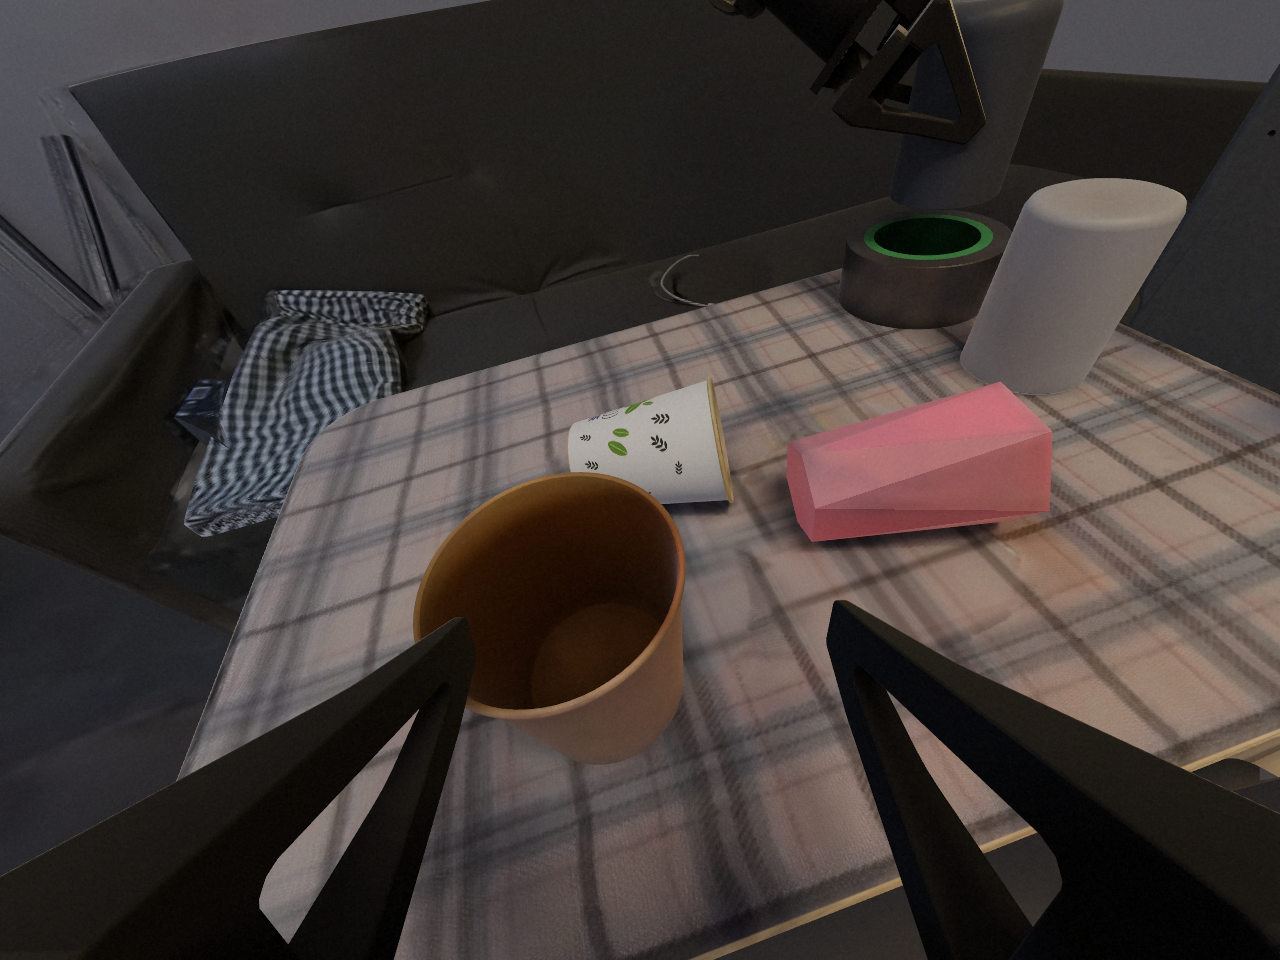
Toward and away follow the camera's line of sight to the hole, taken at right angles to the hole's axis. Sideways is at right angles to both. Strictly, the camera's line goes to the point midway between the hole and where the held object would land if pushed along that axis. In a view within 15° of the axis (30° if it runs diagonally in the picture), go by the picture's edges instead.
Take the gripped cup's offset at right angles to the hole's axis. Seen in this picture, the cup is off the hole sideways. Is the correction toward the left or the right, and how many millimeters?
Toward the left, 3.1 mm
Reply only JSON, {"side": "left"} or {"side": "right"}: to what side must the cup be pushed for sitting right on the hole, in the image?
{"side": "left"}
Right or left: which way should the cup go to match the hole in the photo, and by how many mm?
Left, 3.1 mm
